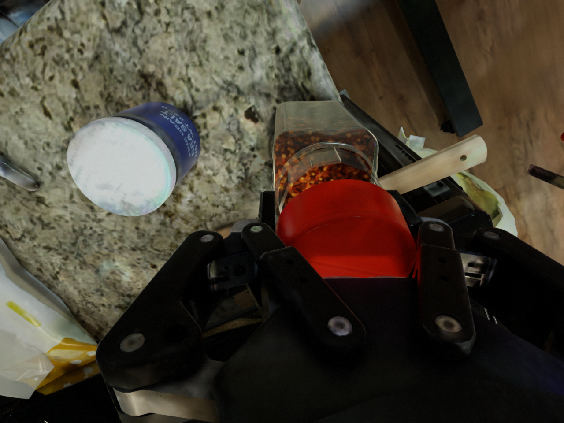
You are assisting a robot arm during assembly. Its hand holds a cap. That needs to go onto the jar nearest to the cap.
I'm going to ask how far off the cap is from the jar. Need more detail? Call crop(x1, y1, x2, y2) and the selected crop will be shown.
crop(230, 110, 430, 310)
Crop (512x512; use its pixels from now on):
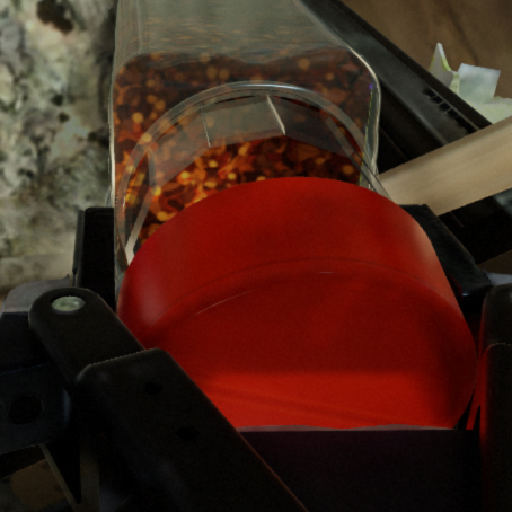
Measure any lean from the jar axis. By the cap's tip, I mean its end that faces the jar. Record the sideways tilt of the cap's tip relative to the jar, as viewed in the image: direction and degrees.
Right, 4°
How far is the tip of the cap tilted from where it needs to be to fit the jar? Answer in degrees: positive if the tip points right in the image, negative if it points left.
+4°
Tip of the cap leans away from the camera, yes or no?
No
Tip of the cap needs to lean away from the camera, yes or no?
Yes
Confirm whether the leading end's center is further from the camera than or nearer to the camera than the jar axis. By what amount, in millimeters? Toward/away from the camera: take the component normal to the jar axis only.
further, 5.6 mm
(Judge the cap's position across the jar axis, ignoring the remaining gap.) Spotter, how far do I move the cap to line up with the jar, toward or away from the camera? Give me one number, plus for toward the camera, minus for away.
+5.6 mm
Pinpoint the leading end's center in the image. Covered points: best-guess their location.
x=275, y=307
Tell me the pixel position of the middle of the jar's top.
x=262, y=258
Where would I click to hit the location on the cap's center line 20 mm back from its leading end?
x=293, y=395
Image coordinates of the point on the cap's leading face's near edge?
x=235, y=184
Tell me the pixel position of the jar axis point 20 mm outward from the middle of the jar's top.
x=279, y=316
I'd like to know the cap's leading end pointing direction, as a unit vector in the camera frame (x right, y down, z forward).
[-0.01, -0.65, 0.76]
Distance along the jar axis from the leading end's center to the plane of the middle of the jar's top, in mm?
8.7 mm
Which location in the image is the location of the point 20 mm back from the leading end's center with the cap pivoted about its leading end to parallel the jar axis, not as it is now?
x=296, y=375
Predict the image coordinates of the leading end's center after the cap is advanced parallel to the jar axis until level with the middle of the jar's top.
x=268, y=283
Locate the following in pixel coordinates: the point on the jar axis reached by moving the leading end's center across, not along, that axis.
x=269, y=281
